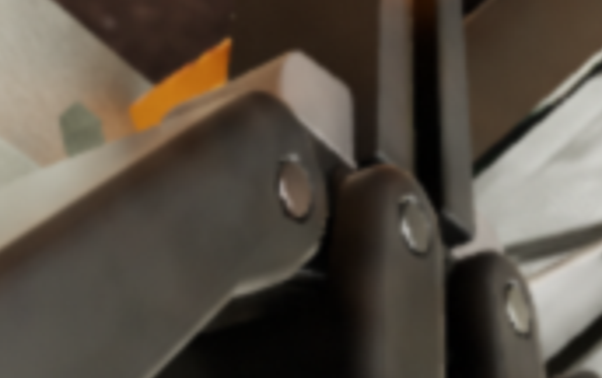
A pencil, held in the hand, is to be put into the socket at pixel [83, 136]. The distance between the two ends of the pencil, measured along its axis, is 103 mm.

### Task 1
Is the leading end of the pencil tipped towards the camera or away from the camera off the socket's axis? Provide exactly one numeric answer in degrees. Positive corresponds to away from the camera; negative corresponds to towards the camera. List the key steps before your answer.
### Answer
Leading end at [148, 124]
10 mm back along its center line: [210, 84]
If it were straight, that would be at [210, 96]
The difference has a component of 6.1 px away from the camera
At about 4.17 px/mm, that's 6.1 / 4.17 = 1.5 mm
Its rear end leans asin(1.5 / 10) = 9° that way, so its leading end points towards the camera
Final answer: -9
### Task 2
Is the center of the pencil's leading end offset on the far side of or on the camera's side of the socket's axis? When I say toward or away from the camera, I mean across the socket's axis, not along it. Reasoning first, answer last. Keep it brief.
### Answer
Leading end at [148, 124], socket at [83, 136]
Gap along the axis ≈ 2.1 mm
Pushed straight in, it lands at [136, 130]
Its miss has a component of 50.6 px away from the camera
Scale that way ≈ 4.86 px/mm
Offset = 50.6 / 4.86 = 10.4 mm
Final answer: Far side
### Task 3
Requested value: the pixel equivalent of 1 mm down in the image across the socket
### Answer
8.3
